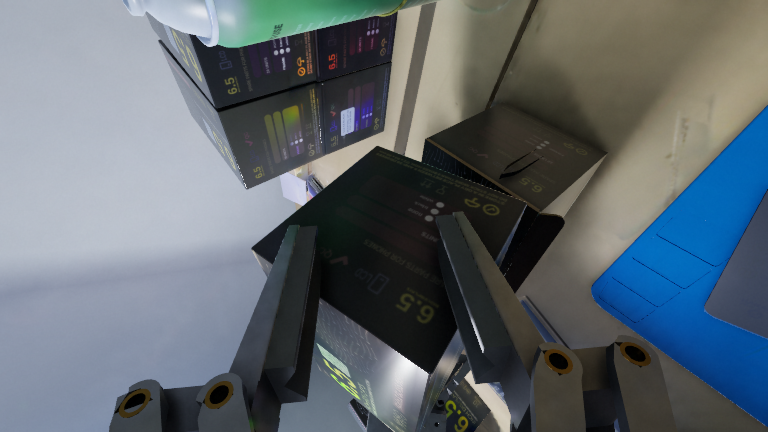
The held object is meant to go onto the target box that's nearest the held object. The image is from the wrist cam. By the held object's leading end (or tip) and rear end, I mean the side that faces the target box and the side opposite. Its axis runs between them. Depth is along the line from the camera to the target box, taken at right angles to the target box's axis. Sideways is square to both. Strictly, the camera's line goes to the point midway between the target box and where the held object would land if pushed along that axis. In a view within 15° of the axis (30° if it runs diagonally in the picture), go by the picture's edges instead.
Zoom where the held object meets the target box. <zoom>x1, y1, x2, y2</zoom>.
<zoom>270, 20, 680, 430</zoom>
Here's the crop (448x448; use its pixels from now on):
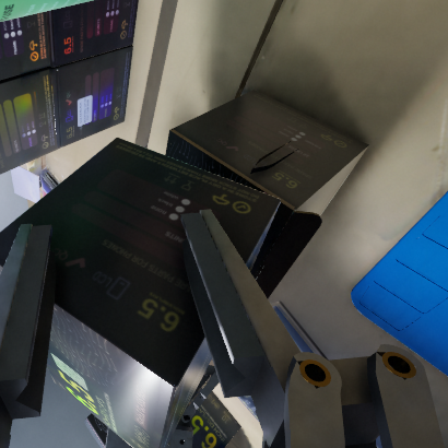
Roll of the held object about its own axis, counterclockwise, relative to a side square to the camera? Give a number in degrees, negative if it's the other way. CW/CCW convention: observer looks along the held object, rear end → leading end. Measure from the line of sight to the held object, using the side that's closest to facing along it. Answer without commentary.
15
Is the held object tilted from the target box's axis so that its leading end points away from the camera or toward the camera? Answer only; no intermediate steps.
away
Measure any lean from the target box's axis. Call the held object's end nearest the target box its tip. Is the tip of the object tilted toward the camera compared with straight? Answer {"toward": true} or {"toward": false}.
{"toward": false}
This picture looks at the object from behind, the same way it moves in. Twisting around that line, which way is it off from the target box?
Counterclockwise.
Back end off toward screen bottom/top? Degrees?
Toward screen bottom, 15°
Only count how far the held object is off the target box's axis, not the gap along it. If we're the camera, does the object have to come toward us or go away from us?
away from us
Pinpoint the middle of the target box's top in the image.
(196, 251)
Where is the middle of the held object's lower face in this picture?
(176, 261)
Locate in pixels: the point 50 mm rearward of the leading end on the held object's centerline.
(137, 316)
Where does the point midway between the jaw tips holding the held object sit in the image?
(117, 232)
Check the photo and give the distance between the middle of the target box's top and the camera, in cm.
27.2 cm
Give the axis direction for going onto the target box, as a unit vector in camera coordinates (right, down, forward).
[0.77, -0.45, 0.46]
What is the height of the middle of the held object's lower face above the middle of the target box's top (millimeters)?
29.0 mm
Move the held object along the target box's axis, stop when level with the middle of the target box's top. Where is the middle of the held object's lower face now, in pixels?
(203, 241)
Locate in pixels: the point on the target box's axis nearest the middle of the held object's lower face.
(170, 270)
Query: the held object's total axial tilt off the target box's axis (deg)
15 deg
